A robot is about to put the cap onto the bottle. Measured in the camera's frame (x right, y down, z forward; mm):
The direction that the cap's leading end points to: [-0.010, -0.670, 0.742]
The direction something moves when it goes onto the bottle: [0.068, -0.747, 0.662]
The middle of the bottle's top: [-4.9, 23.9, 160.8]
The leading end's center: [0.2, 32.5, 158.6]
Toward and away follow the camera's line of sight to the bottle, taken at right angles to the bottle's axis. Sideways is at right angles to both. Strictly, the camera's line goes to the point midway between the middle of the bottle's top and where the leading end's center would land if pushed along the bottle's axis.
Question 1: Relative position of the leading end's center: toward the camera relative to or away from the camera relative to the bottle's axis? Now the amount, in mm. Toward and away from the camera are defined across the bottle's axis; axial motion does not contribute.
Away, 4 mm
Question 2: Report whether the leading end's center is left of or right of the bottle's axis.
Right
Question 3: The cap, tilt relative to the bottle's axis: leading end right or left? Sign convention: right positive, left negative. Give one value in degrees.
-4.1
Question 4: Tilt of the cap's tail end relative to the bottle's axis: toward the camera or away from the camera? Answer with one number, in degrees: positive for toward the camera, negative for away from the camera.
6.7
